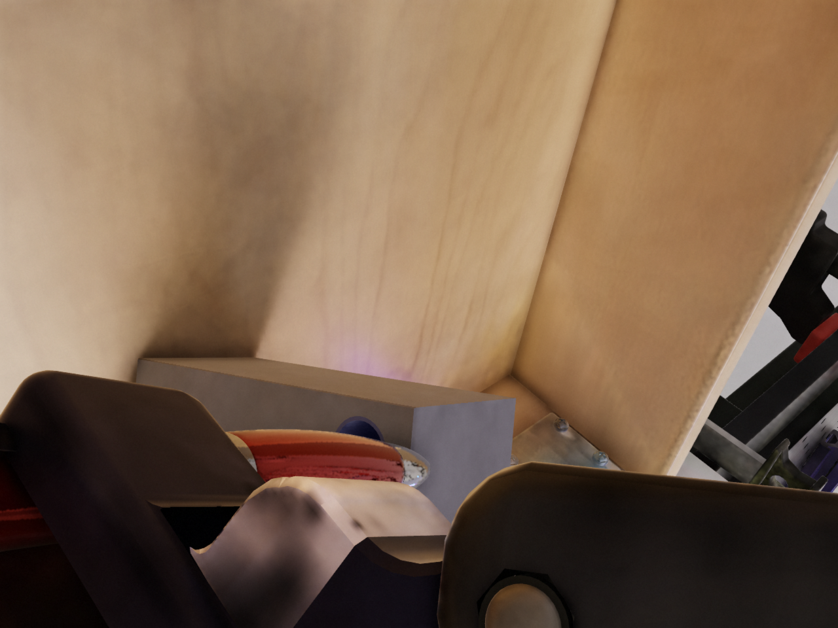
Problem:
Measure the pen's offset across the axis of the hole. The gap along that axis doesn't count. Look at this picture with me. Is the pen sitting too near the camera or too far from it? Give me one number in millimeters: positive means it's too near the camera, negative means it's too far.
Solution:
+16.2 mm
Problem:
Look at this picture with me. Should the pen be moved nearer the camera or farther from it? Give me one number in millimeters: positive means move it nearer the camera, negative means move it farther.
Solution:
-16.2 mm
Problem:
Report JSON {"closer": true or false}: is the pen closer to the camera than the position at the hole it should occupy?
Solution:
{"closer": true}
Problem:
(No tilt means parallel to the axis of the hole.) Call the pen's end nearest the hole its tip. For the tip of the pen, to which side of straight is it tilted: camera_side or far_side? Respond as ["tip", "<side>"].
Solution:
["tip", "far_side"]
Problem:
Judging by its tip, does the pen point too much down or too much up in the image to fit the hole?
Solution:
down
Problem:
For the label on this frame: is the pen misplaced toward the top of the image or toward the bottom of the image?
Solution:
Bottom
